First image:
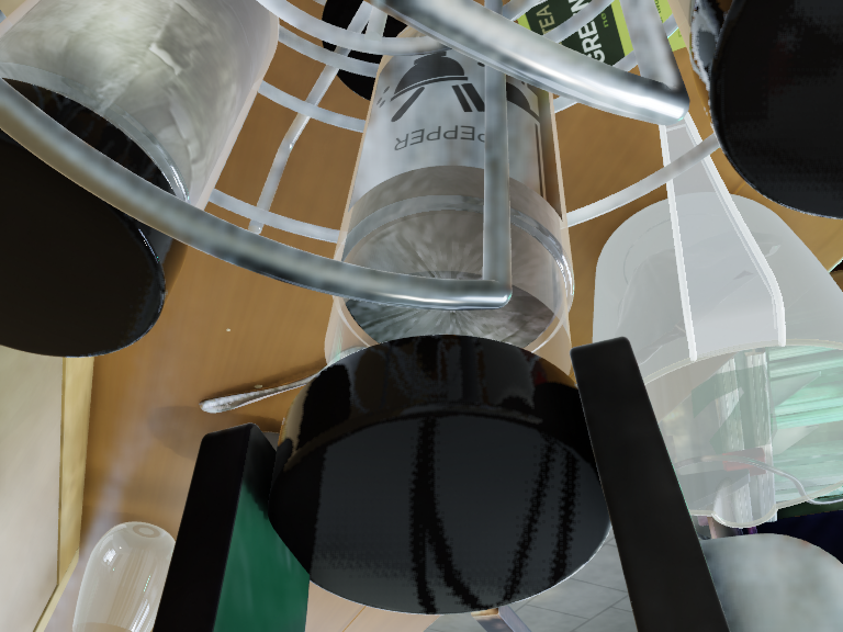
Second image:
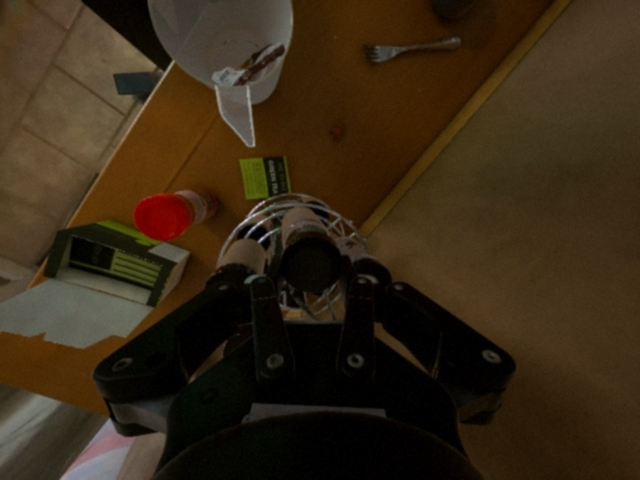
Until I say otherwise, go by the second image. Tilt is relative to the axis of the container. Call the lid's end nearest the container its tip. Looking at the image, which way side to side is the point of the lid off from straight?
Right

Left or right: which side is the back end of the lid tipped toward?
Left

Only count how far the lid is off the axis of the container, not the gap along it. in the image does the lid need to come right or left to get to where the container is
right

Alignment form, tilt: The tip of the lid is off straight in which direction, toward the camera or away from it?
The tip is off straight by 3° toward the camera.

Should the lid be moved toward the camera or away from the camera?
toward the camera

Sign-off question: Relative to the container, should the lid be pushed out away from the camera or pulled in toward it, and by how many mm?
In toward the camera, 1.9 mm
